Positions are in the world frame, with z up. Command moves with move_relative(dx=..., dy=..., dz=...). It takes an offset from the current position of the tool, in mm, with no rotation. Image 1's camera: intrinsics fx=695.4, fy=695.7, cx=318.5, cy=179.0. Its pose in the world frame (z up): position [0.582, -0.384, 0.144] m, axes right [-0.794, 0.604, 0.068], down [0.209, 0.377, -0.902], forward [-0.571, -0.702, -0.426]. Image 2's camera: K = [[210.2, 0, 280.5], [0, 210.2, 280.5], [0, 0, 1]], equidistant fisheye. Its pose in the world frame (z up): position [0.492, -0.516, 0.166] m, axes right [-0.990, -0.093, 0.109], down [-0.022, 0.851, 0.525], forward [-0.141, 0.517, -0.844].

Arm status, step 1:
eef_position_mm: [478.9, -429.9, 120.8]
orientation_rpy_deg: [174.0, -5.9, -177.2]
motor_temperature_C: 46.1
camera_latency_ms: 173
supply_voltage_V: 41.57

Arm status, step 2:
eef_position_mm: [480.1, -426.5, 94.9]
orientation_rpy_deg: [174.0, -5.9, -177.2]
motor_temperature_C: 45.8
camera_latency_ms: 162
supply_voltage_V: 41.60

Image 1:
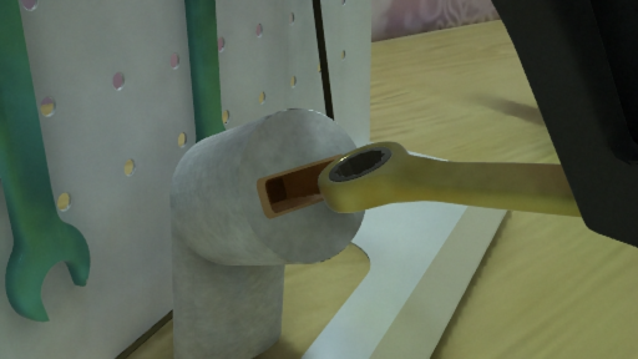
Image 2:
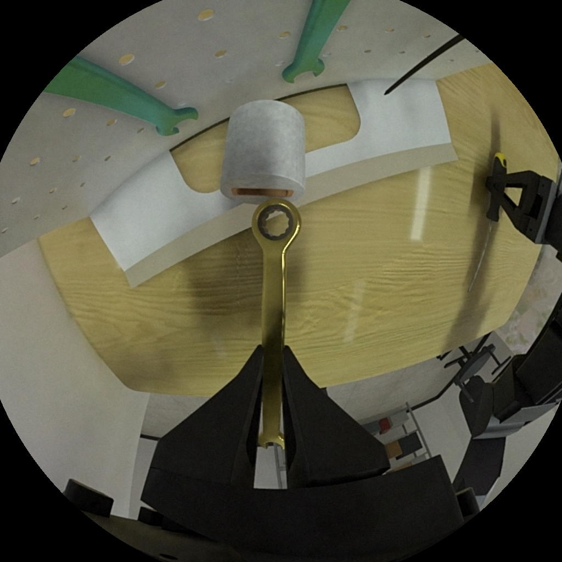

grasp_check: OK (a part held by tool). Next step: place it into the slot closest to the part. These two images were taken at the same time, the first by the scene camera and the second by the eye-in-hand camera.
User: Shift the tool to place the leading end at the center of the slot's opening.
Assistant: move_relative(dx=6.8, dy=-2.2, dz=-2.3)
